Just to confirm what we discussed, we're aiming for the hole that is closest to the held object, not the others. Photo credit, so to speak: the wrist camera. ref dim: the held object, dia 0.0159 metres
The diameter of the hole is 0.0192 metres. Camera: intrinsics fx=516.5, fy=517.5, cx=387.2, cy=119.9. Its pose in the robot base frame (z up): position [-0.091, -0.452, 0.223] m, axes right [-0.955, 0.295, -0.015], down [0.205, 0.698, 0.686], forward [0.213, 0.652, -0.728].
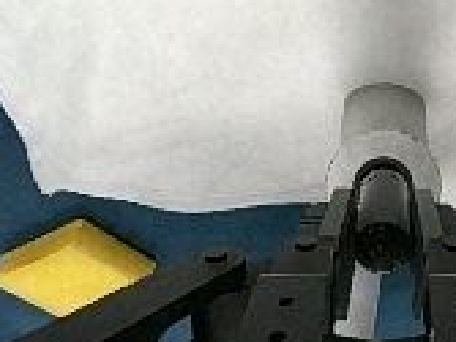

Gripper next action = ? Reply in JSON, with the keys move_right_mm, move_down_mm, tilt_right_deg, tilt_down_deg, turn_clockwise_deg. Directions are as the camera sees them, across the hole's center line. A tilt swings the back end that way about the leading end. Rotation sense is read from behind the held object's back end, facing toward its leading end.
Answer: {"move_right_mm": -0.2, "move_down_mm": 2.5, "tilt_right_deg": 1, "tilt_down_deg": -11, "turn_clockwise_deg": 0}
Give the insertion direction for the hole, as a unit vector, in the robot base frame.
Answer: [0.22, 0.64, -0.74]
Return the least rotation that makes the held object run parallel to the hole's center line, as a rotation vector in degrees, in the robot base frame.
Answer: [11, -4, 0]
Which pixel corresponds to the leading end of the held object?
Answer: (384, 191)
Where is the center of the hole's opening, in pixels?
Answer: (383, 187)
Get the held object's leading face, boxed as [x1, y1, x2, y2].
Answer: [360, 168, 407, 212]
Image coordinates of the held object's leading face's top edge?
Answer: (384, 168)
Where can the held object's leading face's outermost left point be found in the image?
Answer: (360, 190)
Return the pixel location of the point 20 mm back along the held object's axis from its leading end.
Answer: (383, 213)
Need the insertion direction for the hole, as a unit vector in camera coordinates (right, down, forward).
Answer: [-0.01, -0.02, 1.00]
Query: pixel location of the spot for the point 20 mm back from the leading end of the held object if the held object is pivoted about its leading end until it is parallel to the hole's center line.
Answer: (384, 201)
